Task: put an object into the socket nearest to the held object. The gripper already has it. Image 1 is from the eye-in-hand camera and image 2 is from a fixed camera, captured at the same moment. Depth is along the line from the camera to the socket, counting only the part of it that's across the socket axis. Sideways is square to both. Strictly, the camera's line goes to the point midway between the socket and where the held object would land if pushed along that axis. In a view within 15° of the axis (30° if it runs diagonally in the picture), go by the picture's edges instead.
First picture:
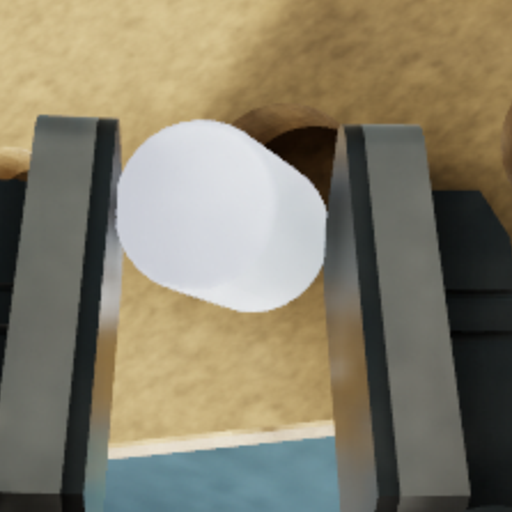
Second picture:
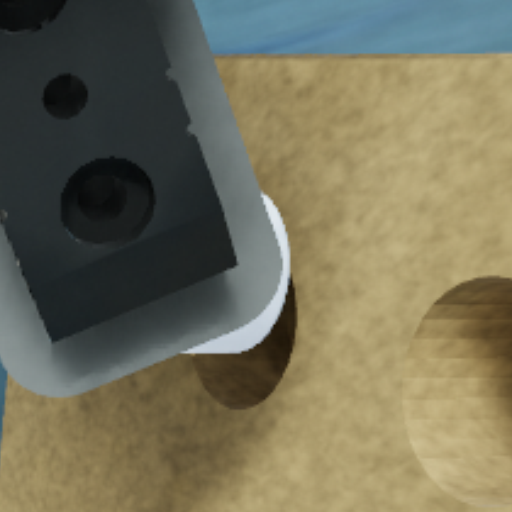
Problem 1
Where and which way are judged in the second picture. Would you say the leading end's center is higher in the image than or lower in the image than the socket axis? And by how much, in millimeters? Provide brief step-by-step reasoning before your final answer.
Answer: Leading end at x=240, y=269, socket at x=238, y=319
Gap along the axis ≈ 2.1 mm
Pushed straight in, it lands at x=261, y=269
Its miss has a component of 50.0 px toward the top of the picture
Scale that way ≈ 11.17 px/mm
Offset = 50.0 / 11.17 = 4.5 mm
So: higher, 4.5 mm
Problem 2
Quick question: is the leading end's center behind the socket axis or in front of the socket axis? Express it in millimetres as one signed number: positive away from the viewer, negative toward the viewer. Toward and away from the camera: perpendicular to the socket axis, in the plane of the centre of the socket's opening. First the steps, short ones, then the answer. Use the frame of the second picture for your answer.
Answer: The second picture: leading end at x=240, y=269, socket at x=238, y=319
The first picture: leading end at x=256, y=236, socket at x=281, y=186
Let g be the gap along the axis, d the offset away from the second picture's camera, and s the offset downward in the second picture
s ≈ -4.5 mm
In the second picture it looks -0.1 mm out along the axis: 0.82 g + 0.57 d + 0.01 s = -0.1
In the first picture it looks -0.4 mm out along the axis: 0.31 g - 0.65 d + 0.69 s = -0.4
Solving: g = 2.1 mm, d = -3.1 mm
So: -3.1
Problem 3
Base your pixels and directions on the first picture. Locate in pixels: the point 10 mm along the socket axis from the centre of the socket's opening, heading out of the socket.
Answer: x=251, y=168
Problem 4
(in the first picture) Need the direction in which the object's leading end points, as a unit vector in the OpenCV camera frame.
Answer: [0.24, 0.13, 0.96]
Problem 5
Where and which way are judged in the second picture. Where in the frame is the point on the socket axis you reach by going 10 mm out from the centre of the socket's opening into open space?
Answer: x=141, y=319
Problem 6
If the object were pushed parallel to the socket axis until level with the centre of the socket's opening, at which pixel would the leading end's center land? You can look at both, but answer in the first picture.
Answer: x=262, y=238
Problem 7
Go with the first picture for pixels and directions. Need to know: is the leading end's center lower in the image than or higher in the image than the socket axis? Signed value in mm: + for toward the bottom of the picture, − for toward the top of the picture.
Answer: 5.4
